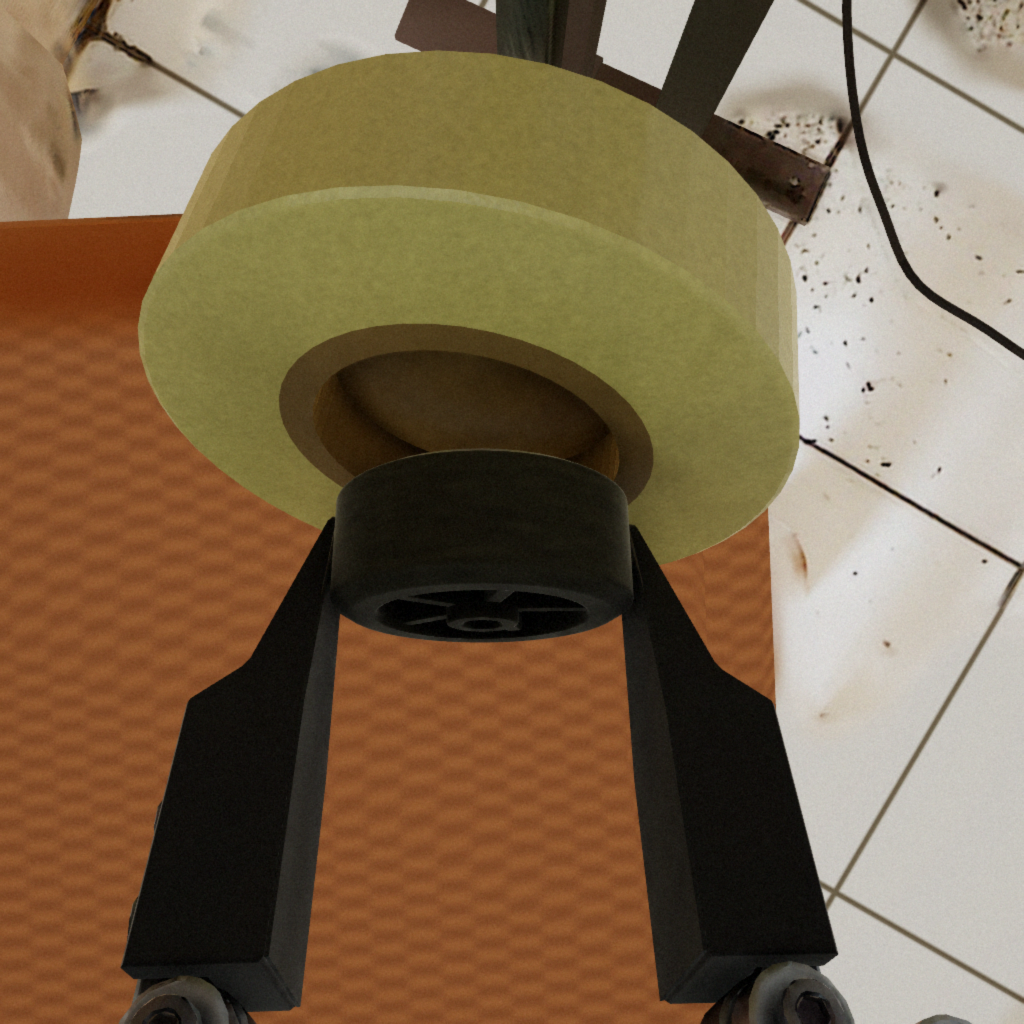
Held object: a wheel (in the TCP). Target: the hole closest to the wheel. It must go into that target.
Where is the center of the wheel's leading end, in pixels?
[482, 494]

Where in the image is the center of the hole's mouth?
[465, 450]

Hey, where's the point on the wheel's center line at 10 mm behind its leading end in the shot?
[482, 561]

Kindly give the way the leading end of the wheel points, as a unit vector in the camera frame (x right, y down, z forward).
[-0.01, -0.94, 0.35]

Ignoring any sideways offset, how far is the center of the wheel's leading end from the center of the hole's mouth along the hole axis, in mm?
7.1 mm

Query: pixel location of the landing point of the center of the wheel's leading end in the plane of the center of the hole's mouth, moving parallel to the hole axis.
[490, 452]

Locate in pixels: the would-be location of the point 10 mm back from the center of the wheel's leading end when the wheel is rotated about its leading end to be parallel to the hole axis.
[471, 556]

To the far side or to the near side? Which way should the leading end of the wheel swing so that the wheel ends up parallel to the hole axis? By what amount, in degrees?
6° to the far side

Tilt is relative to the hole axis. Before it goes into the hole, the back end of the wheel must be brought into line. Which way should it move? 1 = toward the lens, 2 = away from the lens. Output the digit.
1

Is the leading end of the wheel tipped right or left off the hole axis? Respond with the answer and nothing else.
left

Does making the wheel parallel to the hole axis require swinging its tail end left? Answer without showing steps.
yes
